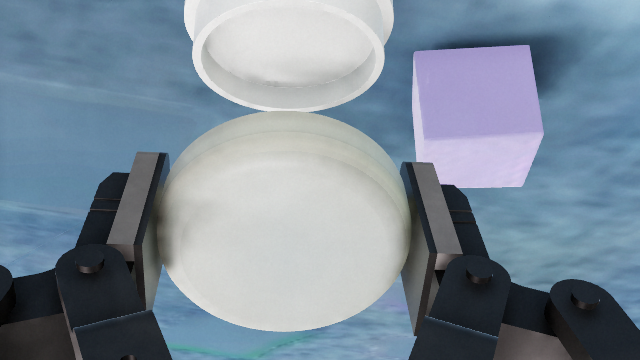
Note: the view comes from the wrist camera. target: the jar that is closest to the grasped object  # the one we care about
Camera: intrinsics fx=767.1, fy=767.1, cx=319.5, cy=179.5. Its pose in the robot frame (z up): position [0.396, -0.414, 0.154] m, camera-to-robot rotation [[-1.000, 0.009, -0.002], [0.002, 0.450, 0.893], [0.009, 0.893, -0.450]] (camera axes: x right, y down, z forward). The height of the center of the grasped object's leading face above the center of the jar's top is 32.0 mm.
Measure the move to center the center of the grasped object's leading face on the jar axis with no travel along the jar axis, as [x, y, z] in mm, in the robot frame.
[-1.0, -12.8, 0.0]
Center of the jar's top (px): (288, 62)
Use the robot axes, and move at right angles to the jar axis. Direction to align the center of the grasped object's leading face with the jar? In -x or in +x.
-x
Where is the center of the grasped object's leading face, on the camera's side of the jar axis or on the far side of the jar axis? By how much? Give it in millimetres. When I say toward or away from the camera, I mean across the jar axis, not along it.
12.8 mm to the far side
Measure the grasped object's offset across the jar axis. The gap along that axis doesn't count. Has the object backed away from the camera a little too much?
Yes
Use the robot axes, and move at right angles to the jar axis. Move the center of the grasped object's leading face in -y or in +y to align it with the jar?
-y
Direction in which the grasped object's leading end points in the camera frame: [-0.03, -0.61, 0.79]
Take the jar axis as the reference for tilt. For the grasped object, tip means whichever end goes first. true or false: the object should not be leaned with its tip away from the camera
true
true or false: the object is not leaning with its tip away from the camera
false
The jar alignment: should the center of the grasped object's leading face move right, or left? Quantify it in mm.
0.4 mm right
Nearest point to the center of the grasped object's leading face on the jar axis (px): (287, 187)
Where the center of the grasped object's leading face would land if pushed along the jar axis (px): (286, 93)
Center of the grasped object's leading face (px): (285, 212)
